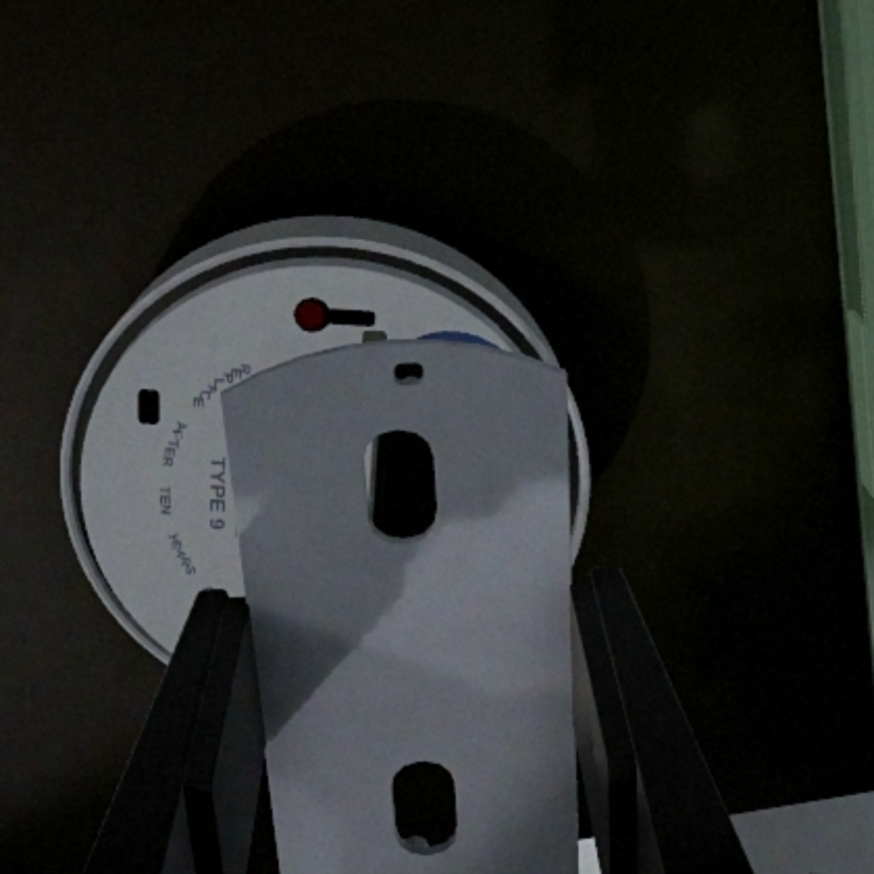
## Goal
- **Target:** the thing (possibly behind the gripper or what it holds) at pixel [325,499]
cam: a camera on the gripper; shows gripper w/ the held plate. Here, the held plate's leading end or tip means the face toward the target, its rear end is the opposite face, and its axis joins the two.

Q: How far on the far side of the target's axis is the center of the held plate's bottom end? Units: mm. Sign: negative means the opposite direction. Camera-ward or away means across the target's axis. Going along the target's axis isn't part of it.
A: -17.7

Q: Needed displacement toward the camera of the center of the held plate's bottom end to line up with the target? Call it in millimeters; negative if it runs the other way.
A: -17.7

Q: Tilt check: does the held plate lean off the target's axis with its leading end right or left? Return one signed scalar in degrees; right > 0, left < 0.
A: 0

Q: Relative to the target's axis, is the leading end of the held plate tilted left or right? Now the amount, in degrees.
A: 0°

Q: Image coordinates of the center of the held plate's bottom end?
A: [413, 634]

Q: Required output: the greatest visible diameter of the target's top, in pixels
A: 491 px

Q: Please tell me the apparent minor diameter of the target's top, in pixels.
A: 434 px

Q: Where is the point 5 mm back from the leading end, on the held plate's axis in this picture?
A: [413, 654]

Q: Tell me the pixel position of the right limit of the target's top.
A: [569, 514]

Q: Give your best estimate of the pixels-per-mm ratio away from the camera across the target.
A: 4.7

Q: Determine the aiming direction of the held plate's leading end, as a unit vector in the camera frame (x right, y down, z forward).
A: [-0.01, -0.38, 0.93]

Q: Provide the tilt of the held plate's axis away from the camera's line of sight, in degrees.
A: 32°

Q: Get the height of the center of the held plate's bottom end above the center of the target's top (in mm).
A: 75.5 mm

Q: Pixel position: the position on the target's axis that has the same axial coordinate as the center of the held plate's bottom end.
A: [295, 736]
